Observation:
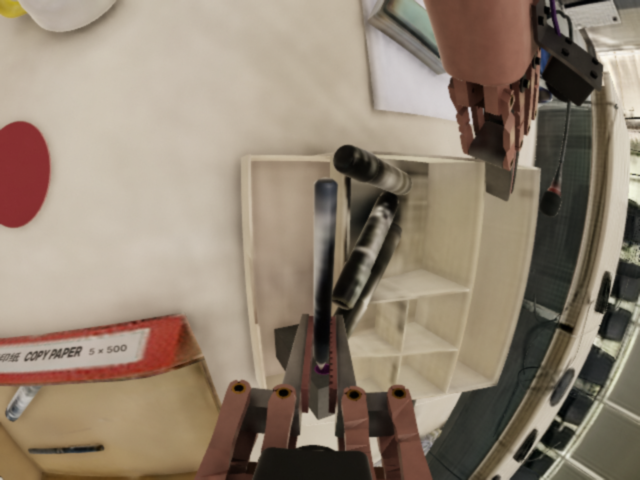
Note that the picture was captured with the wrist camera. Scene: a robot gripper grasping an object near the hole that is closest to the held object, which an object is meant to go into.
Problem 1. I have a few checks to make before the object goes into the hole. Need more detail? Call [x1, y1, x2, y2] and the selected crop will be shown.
[270, 280, 370, 380]
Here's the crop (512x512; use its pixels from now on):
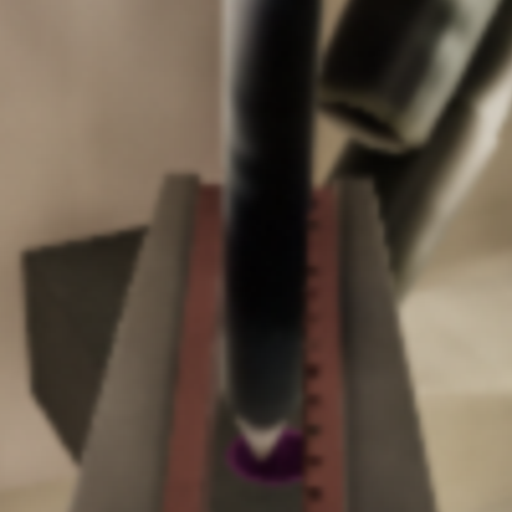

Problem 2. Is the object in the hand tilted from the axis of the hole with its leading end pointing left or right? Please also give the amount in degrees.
0°

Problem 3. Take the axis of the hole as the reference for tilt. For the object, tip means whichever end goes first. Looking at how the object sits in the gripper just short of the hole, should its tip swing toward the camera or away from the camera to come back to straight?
Its tip should swing 22° toward the camera.
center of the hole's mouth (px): (274, 455)
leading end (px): (260, 456)
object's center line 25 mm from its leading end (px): (263, 363)
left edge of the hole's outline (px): (233, 454)
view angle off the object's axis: 29°

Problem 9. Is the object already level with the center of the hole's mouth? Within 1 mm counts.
yes
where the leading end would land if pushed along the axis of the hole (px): (260, 458)
